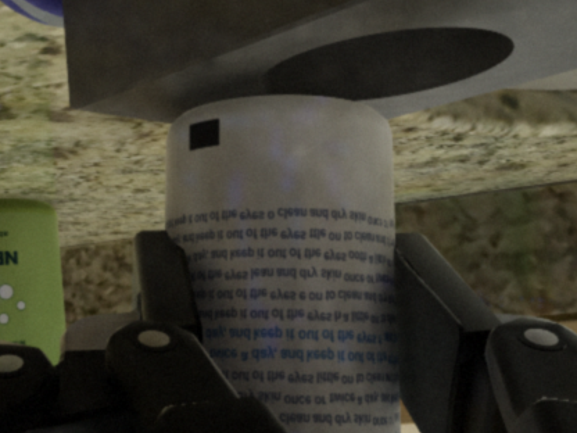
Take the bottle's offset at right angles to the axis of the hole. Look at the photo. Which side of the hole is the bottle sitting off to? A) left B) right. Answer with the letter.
A
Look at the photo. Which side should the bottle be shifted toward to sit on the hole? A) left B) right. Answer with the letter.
B
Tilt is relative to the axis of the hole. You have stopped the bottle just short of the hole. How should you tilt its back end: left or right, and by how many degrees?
Right, 5°
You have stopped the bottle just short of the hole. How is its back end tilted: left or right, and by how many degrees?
Left, 5°
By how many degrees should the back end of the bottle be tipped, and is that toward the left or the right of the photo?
5°, toward the right.
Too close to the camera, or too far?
Too far.
